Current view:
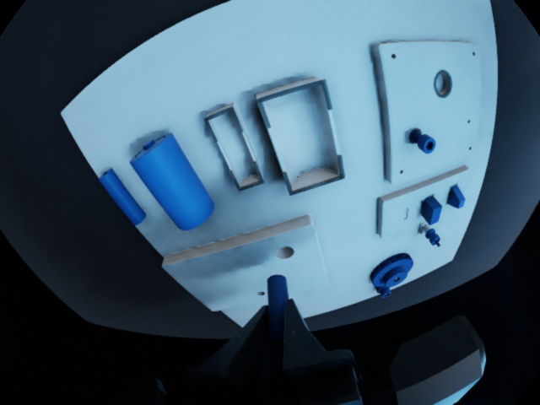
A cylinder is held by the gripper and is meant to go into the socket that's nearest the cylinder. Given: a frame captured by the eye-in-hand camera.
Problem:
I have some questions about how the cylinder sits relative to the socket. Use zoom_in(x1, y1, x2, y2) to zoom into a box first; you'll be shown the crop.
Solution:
zoom_in(200, 220, 330, 350)
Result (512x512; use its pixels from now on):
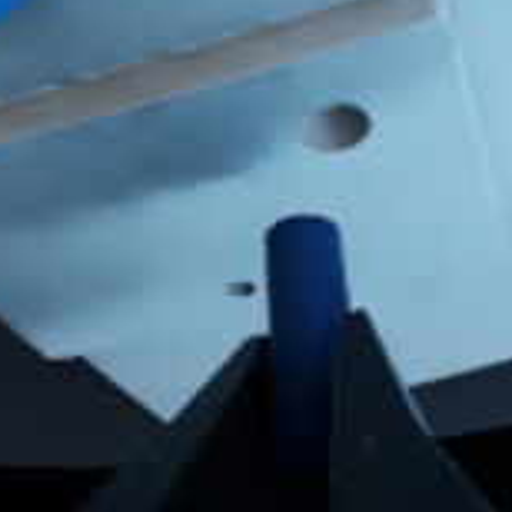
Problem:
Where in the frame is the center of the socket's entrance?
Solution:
[333, 129]
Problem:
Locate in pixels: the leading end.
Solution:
[302, 236]
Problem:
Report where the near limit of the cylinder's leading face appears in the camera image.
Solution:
[298, 212]
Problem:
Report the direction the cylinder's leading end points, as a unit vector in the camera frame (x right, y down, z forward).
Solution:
[-0.05, -0.53, 0.85]
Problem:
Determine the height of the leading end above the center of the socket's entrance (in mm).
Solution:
26.3 mm
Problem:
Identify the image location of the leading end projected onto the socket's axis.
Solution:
[350, 226]
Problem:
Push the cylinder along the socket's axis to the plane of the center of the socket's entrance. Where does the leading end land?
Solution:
[290, 139]
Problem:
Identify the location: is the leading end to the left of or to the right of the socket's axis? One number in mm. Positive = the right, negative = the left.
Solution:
-9.9
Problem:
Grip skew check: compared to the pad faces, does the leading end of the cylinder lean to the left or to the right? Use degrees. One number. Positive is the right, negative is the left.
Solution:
-0.8
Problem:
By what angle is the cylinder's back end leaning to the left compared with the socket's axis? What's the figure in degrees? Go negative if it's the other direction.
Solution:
+1.5
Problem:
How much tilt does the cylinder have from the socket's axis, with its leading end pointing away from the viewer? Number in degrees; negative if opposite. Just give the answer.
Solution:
+5.0
